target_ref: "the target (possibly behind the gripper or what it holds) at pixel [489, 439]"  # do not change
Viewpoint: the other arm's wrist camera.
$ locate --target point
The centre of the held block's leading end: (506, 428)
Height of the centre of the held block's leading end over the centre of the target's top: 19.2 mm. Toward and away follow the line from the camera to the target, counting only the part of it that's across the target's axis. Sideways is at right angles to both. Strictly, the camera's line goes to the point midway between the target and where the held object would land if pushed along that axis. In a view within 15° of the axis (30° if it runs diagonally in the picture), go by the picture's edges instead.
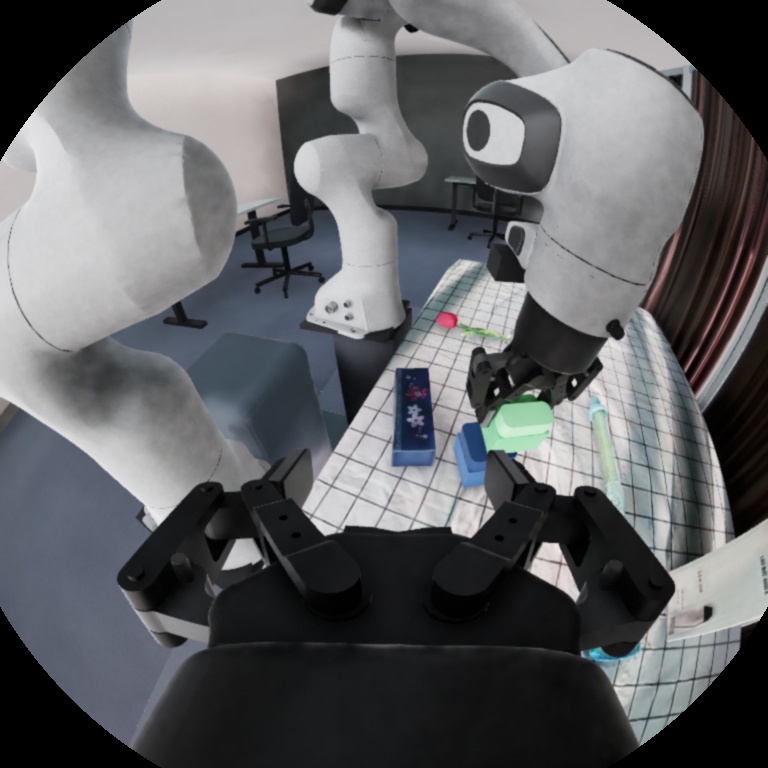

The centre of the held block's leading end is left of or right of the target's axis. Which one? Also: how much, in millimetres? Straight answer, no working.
14.1 mm right
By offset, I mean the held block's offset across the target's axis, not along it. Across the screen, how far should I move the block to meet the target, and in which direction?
14.1 mm to the left
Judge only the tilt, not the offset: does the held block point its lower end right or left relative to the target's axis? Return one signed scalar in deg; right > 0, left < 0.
-6.6
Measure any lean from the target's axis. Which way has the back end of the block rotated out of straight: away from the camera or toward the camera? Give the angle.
Toward the camera, 7.1°
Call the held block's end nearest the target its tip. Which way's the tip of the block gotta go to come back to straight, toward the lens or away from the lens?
Toward
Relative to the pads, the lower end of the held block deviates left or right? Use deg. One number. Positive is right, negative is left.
0.5
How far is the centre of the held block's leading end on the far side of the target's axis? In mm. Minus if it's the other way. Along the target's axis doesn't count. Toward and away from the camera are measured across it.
8.7
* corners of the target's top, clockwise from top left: (460, 423), (504, 418), (519, 456), (472, 463)
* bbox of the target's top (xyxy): [460, 418, 519, 463]
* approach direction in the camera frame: [0.03, 0.73, 0.68]
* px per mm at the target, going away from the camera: 0.6
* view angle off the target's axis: 39.6°
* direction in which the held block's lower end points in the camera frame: [0.00, 0.61, 0.79]
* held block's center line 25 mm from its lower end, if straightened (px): (511, 414)
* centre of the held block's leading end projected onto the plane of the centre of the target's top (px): (502, 438)
